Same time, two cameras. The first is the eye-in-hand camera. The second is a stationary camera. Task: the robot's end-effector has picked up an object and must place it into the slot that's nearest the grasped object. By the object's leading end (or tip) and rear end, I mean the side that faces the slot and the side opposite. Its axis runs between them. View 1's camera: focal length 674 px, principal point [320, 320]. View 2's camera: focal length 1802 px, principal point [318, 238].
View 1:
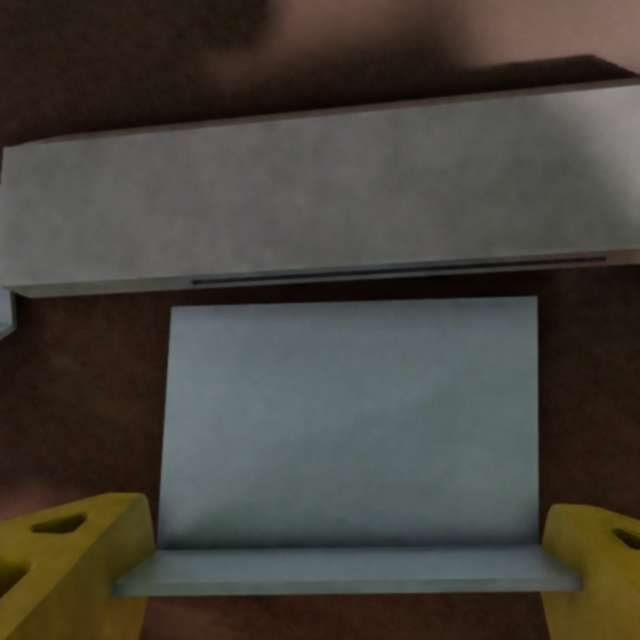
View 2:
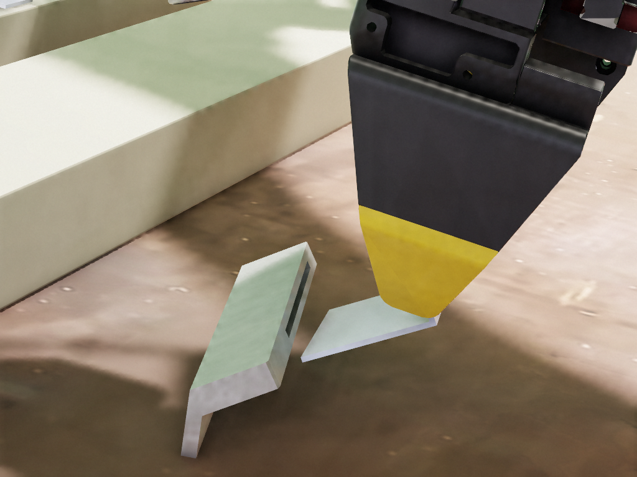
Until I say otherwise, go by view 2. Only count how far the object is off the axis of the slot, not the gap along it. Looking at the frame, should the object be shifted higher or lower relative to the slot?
Higher

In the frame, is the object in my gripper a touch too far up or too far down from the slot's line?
down

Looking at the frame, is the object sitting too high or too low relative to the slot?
Too low

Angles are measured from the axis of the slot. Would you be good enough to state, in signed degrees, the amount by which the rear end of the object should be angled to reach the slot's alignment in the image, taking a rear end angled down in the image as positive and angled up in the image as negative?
-4°

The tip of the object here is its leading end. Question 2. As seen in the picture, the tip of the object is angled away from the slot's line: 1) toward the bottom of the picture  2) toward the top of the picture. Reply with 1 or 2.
2

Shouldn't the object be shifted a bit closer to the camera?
No

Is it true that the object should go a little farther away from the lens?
Yes

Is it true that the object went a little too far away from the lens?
No
